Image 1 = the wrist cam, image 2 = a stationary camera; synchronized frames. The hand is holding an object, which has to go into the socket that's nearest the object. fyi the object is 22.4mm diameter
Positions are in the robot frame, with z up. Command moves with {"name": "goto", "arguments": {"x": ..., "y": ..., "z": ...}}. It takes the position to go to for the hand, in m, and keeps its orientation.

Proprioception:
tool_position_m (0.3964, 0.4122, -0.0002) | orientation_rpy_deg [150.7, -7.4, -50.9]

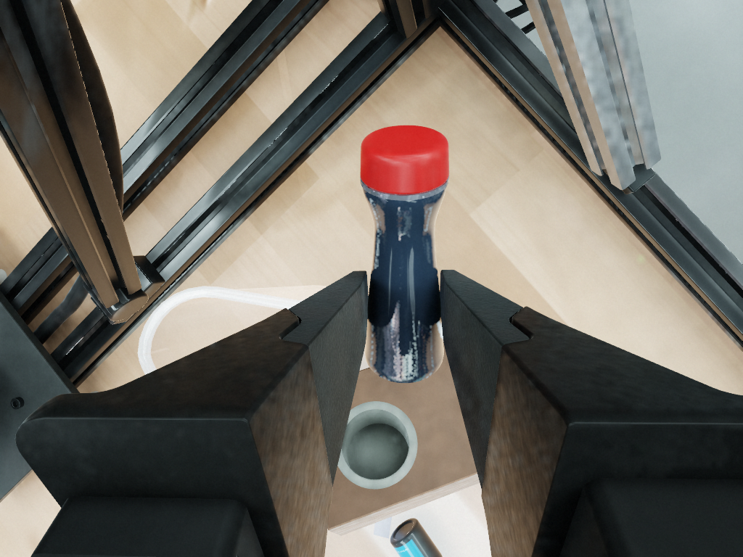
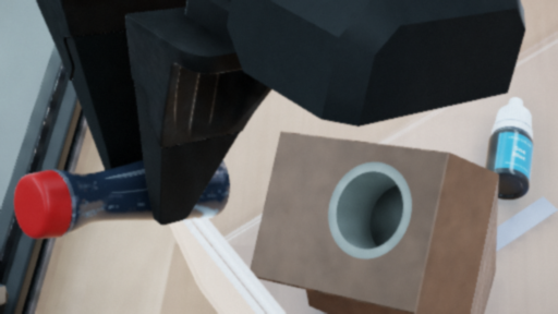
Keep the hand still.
{"name": "goto", "arguments": {"x": 0.3964, "y": 0.4122, "z": -0.0002}}
